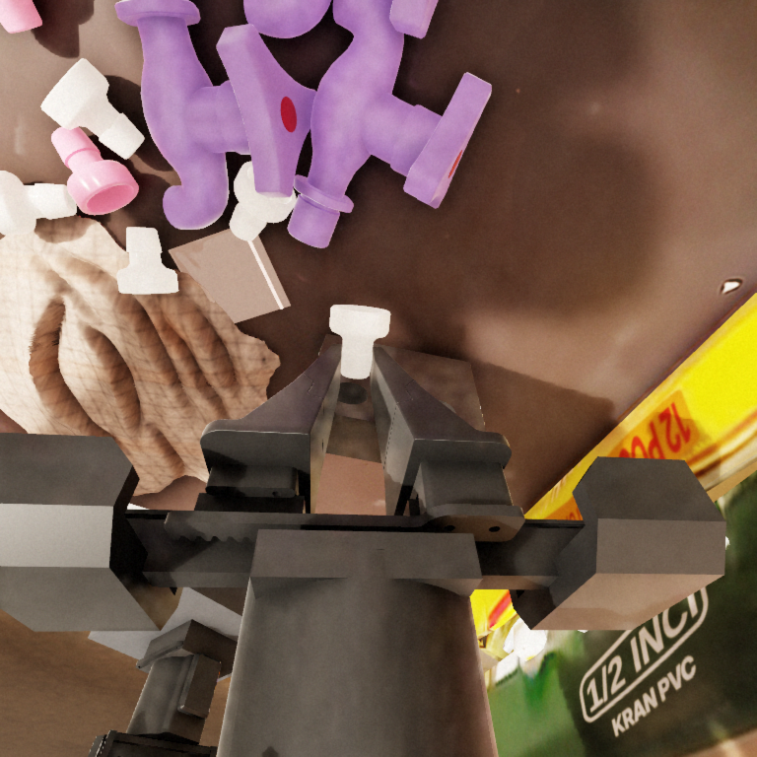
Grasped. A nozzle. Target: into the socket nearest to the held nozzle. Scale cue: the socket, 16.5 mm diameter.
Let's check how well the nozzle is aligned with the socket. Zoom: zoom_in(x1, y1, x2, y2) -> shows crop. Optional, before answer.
zoom_in(270, 290, 430, 450)
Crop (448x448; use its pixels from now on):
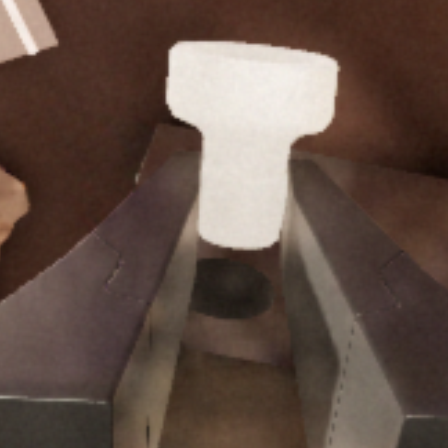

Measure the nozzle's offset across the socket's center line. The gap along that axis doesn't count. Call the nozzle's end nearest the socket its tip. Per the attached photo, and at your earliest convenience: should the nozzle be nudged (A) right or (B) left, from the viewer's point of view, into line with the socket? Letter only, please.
B

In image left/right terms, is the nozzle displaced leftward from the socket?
No

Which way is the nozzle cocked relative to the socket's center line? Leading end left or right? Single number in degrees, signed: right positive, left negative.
5

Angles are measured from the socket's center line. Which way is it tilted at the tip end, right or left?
right

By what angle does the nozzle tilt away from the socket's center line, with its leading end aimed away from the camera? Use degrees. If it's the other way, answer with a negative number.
-17

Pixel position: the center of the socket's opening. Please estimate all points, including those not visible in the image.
(223, 287)

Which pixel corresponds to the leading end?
(238, 238)

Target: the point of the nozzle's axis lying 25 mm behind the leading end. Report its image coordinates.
(253, 75)

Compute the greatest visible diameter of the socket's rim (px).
106 px

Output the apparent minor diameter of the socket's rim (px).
60 px

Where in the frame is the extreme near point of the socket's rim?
(217, 318)

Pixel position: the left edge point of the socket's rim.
(170, 278)

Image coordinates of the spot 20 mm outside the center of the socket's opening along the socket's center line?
(243, 178)

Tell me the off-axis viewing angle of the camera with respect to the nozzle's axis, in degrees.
74°

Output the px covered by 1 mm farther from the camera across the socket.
3.6

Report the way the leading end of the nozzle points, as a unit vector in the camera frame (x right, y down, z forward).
[-0.10, 0.96, 0.27]

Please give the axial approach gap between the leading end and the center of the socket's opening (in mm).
9.4 mm

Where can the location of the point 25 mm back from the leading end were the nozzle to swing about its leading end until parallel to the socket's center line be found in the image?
(265, 91)

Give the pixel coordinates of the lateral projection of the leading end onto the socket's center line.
(232, 237)

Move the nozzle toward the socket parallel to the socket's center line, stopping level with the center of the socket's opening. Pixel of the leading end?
(228, 288)

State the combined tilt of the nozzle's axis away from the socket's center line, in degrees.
17°
